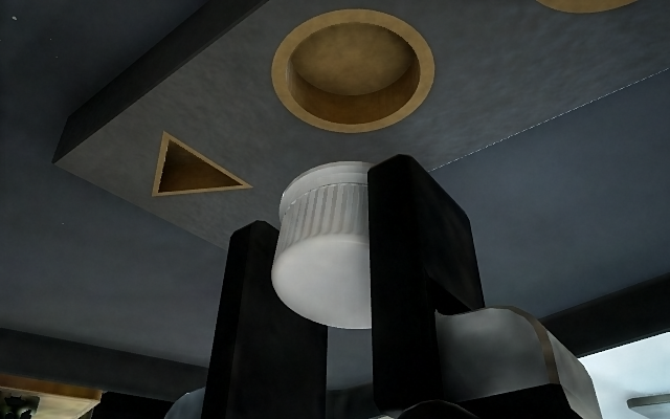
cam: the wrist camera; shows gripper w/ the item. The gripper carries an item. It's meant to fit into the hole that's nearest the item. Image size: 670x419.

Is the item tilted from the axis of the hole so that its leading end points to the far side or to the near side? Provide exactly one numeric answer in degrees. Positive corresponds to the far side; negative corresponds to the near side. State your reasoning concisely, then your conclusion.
Leading end at (354, 215)
10 mm back along its center line: (350, 259)
If it were straight, that would be at (355, 264)
The difference has a component of 4.7 px to the near side
At about 2.72 px/mm, that's 4.7 / 2.72 = 1.7 mm
Its rear end leans asin(1.7 / 10) = 10° that way, so its leading end points to the far side
Answer: 10
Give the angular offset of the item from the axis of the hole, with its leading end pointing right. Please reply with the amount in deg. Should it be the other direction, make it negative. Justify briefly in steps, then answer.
Leading end at (354, 215)
10 mm back along its center line: (350, 259)
If it were straight, that would be at (355, 264)
The difference has a component of 4.9 px left
At about 5.87 px/mm, that's 4.9 / 5.87 = 0.8 mm
Its rear end leans asin(0.8 / 10) = 5° that way, so its leading end points right
Answer: 5
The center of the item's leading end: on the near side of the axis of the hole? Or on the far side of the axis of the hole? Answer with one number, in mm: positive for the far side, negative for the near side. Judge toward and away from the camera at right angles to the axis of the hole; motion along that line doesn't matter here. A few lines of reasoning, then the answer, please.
Leading end at (354, 215), hole at (352, 78)
Gap along the axis ≈ 37.1 mm
Pushed straight in, it lands at (351, 73)
Its miss has a component of 5.6 px to the near side
Scale that way ≈ 3.42 px/mm
Offset = 5.6 / 3.42 = 1.6 mm
Answer: -1.6
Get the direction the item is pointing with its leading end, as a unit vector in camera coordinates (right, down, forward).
[0.09, -0.73, 0.68]
